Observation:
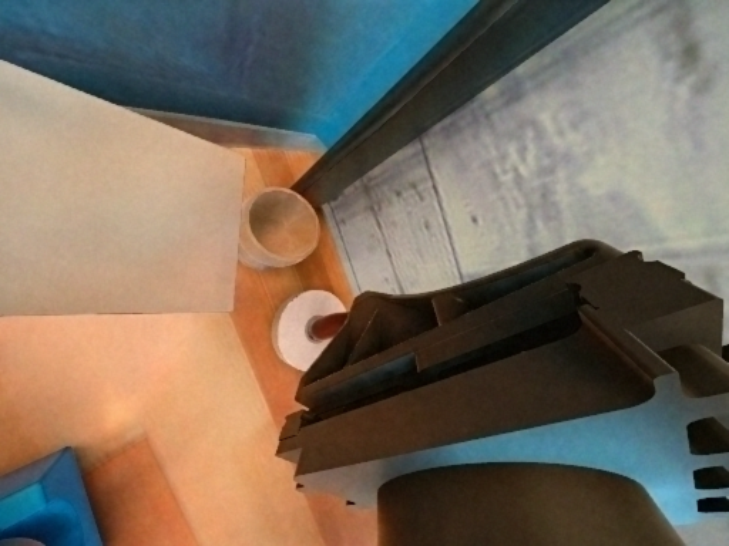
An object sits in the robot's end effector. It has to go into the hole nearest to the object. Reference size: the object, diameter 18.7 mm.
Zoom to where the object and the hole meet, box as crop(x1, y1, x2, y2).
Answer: crop(260, 250, 410, 400)
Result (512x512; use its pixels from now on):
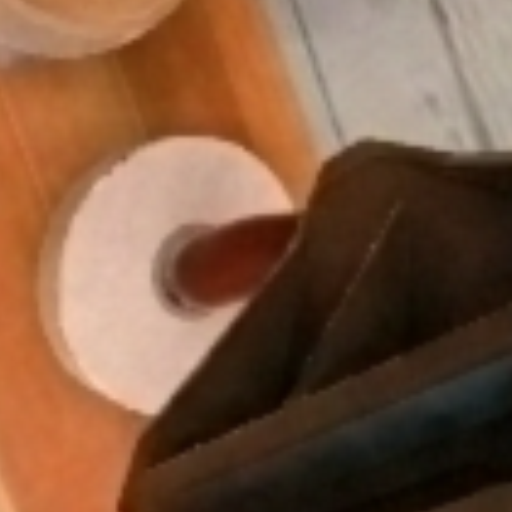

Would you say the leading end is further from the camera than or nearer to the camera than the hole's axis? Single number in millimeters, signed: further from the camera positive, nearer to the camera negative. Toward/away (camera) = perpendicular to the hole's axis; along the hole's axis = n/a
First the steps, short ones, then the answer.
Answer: Leading end at x=195, y=274, hole at x=196, y=270
Gap along the axis ≈ 3.9 mm
Pushed straight in, it lands at x=188, y=273
Its miss has a component of 7.3 px nearer to the camera
Scale that way ≈ 3.63 px/mm
Offset = 7.3 / 3.63 = 2.0 mm
So: -2.0

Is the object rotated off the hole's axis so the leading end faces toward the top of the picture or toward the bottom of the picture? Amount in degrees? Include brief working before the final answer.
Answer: Leading end at x=195, y=274
30 mm back along its center line: x=278, y=248
If it were straight, that would be at x=263, y=283
The difference has a component of 36.7 px toward the top of the picture
At about 4.83 px/mm, that's 36.7 / 4.83 = 7.6 mm
Its back end leans asin(7.6 / 30) = 15° that way, so its leading end points toward the bottom of the picture
So: Down, 15°

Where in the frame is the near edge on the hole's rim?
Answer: x=160, y=265

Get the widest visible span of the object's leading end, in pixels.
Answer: 69 px

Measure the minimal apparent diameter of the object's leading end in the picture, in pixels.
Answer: 56 px

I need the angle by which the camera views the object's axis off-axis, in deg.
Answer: 37°
